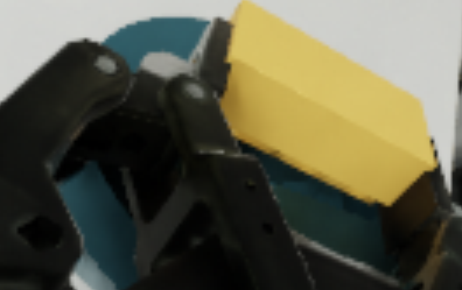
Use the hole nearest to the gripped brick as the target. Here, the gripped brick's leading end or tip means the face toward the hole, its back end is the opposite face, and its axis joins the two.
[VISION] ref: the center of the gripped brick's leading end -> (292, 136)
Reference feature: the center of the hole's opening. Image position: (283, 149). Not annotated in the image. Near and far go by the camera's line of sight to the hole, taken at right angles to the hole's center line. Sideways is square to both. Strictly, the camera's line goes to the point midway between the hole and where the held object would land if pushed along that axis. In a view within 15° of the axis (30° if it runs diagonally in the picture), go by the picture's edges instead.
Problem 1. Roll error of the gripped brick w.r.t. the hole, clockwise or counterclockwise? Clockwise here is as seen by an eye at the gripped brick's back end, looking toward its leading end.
clockwise

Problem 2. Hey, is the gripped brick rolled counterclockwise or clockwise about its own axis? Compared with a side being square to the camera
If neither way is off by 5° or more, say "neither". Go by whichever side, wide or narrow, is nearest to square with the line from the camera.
counterclockwise

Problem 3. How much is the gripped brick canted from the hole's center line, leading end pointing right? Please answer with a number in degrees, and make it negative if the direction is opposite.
-1

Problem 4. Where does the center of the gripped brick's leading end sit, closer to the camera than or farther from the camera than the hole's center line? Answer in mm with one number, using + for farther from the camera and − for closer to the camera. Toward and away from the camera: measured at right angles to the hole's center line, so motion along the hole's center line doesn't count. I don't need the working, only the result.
-1.6

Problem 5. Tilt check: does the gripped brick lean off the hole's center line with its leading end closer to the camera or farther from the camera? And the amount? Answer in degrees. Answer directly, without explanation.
0°

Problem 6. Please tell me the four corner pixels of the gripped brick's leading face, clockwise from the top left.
(211, 66), (369, 150), (375, 207), (197, 119)

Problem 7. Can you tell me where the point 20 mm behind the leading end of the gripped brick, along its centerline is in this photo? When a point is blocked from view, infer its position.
(330, 90)

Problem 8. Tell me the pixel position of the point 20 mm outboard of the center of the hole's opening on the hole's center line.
(319, 104)

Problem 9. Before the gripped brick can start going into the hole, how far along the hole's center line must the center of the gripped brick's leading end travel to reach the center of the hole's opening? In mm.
6.7 mm

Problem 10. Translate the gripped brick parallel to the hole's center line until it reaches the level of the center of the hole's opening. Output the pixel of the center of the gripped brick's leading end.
(281, 151)

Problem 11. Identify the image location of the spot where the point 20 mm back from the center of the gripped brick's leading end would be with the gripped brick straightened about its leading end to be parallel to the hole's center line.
(330, 89)
